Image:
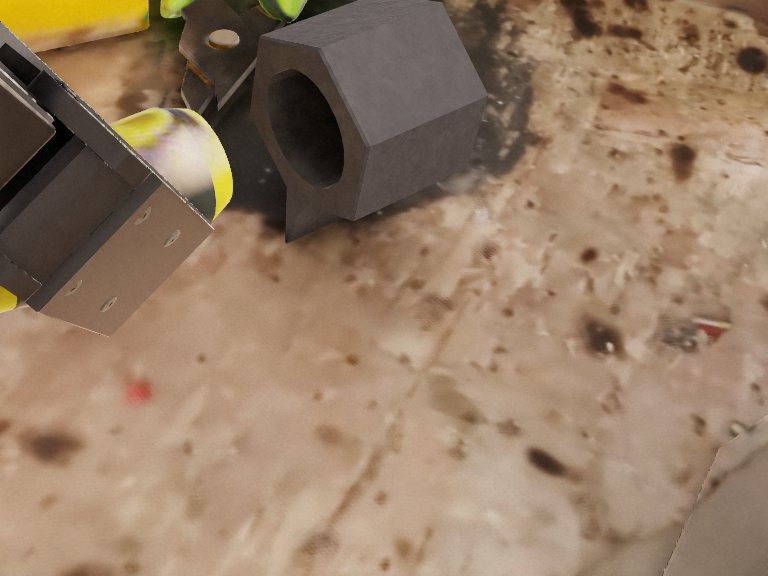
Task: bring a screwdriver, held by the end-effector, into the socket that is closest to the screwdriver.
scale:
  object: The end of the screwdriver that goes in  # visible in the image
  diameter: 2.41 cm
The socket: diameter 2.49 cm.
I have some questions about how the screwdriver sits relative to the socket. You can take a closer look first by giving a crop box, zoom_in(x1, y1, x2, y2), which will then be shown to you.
zoom_in(120, 0, 380, 260)
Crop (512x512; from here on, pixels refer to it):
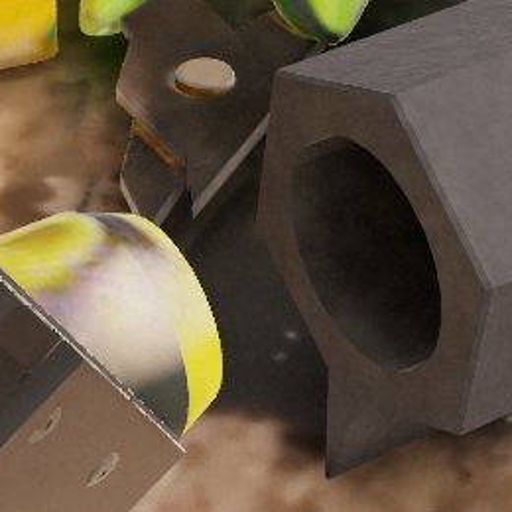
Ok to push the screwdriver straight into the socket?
Not yet. Shift the screwdriver 2.4 mm toward the bottom of the picture and 3.6 mm away from the viewer. Then guide it straight in.
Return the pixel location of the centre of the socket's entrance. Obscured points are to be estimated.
[364, 254]
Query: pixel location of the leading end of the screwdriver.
[177, 304]
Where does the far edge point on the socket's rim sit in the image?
[307, 277]
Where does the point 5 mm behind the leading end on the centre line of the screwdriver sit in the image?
[132, 324]
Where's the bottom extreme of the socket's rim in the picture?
[412, 372]
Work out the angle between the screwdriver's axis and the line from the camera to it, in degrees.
65 degrees
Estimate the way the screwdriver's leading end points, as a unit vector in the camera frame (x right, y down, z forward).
[0.77, -0.41, 0.49]
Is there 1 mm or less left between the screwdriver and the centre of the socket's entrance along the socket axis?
No
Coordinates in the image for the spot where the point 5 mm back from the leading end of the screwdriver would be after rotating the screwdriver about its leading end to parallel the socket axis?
[132, 323]
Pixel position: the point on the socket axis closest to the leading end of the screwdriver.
[171, 334]
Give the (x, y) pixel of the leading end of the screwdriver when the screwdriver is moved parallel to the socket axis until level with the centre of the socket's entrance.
[371, 225]
